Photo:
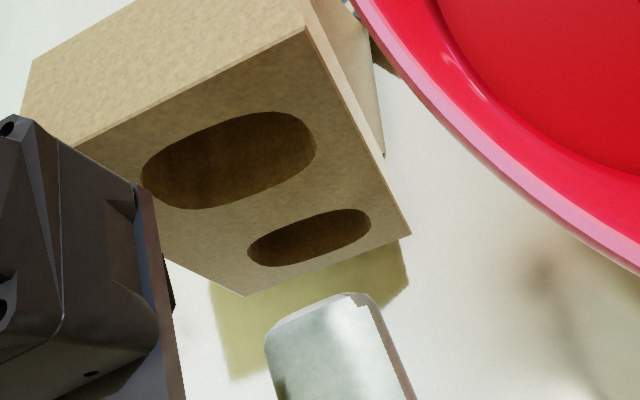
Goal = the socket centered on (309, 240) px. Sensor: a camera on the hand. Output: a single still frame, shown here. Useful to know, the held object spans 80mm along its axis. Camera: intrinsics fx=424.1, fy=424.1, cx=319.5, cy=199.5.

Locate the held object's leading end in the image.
(314,308)
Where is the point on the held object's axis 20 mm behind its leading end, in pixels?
(333,360)
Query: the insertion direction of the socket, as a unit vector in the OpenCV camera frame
[-0.21, -0.82, 0.54]
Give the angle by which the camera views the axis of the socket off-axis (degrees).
62
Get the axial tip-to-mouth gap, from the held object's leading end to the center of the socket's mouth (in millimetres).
18.8
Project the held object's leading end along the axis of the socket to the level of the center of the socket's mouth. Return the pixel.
(304,264)
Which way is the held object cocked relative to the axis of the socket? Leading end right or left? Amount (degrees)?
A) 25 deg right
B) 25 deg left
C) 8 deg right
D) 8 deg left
D
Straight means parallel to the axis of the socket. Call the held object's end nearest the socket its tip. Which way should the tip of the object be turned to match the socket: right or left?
Right
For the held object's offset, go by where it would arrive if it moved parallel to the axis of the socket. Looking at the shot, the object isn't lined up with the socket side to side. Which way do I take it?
Right
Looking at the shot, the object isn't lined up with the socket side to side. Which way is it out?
Left
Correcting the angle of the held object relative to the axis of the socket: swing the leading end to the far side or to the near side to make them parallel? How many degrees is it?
8 deg to the far side
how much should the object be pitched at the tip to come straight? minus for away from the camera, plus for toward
-8°
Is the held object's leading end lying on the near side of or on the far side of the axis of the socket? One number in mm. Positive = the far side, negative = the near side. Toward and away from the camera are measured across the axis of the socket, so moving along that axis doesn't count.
20.2
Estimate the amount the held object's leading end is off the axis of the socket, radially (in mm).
20.6
